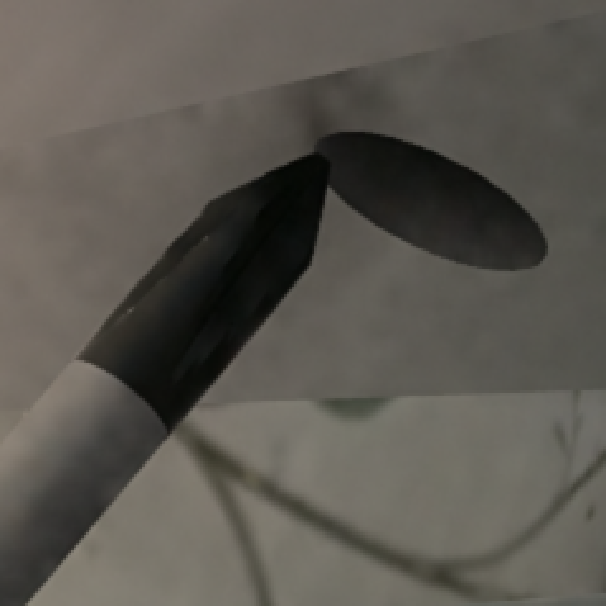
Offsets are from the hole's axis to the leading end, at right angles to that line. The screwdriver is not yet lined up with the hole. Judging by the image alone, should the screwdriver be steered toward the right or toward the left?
Toward the right

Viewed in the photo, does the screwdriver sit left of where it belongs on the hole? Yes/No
Yes

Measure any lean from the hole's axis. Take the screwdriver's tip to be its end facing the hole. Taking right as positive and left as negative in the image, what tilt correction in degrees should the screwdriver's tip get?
-10°

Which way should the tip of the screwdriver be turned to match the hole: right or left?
Left

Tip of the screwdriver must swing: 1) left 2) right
1

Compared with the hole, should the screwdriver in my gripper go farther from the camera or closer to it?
It should go closer to the camera.
